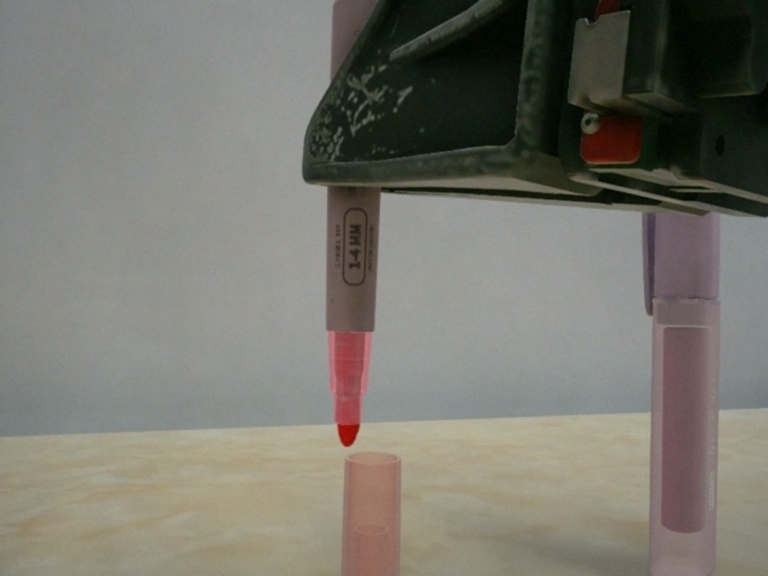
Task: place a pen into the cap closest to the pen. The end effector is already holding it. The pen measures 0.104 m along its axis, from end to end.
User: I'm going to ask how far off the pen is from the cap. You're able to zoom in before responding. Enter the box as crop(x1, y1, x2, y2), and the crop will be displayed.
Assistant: crop(270, 300, 450, 480)
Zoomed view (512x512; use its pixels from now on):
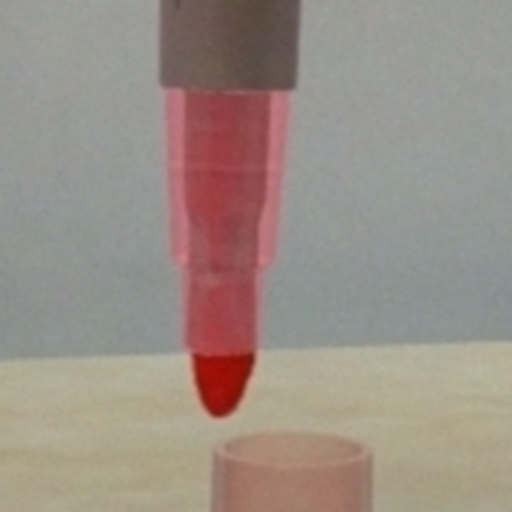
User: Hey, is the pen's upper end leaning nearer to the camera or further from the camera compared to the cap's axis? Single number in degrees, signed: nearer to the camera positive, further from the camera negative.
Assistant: 0
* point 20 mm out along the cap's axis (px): (298, 191)
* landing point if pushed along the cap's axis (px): (218, 440)
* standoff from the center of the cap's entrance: 2 mm
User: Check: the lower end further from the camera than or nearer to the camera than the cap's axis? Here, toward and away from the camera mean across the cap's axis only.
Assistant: further
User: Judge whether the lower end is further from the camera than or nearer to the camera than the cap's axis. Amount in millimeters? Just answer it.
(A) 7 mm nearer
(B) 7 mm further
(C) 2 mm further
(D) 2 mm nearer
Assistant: C
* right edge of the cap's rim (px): (362, 448)
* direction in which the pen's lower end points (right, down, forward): [-0.03, 1.00, -0.01]
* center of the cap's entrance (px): (293, 447)
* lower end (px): (219, 418)
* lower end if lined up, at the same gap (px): (293, 426)
